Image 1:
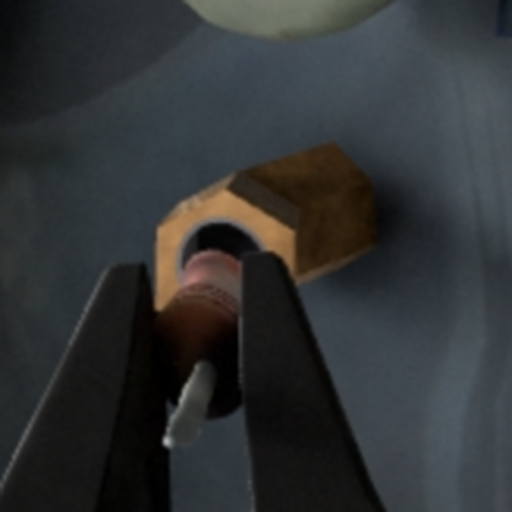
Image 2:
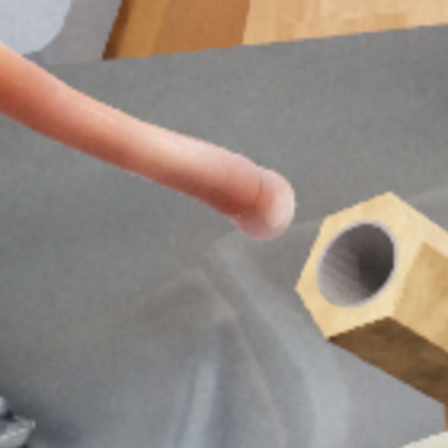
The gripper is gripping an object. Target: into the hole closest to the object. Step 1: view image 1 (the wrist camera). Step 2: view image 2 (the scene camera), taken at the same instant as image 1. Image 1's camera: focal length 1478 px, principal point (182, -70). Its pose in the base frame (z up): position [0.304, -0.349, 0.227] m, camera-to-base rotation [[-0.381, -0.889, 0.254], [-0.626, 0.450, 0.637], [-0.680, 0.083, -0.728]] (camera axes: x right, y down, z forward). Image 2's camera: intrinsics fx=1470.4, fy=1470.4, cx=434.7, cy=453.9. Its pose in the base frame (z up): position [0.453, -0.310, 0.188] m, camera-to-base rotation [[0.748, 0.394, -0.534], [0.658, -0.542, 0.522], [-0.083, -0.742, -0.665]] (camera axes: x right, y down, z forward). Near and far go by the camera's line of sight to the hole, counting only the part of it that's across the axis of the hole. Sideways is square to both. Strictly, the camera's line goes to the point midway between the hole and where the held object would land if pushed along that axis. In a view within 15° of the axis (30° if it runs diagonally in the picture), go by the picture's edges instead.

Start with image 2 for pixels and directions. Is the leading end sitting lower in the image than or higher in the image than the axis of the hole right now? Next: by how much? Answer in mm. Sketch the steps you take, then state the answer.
Leading end at (271, 210), hole at (356, 264)
Gap along the axis ≈ 19.7 mm
Pushed straight in, it lands at (355, 264)
Its miss has a component of 0.3 px toward the top of the picture
Scale that way ≈ 6.56 px/mm
Offset = 0.3 / 6.56 = 0.0 mm
Answer: 0.0 mm

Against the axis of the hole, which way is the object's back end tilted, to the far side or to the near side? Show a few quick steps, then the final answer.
Leading end at (271, 210)
30 mm back along its center line: (114, 131)
If it were straight, that would be at (115, 112)
The difference has a component of 8.8 px to the near side
At about 4.51 px/mm, that's 8.8 / 4.51 = 2.0 mm
Its back end leans asin(2.0 / 30) = 4° that way, so its leading end points to the far side
Answer: near side

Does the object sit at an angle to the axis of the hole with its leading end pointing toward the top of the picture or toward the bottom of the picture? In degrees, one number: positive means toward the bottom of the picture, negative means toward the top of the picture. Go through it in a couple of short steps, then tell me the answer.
Leading end at (271, 210)
30 mm back along its center line: (114, 131)
If it were straight, that would be at (115, 112)
The difference has a component of 16.6 px toward the bottom of the picture
At about 7.91 px/mm, that's 16.6 / 7.91 = 2.1 mm
Its back end leans asin(2.1 / 30) = 4° that way, so its leading end points toward the top of the picture
Answer: -4
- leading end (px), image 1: (217, 290)
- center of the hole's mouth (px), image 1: (225, 269)
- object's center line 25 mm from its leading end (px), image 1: (215, 303)
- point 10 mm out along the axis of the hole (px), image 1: (221, 278)
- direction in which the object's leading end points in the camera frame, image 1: [0.04, 0.18, 0.98]
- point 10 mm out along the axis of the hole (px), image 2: (315, 238)
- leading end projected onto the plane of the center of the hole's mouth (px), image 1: (225, 271)
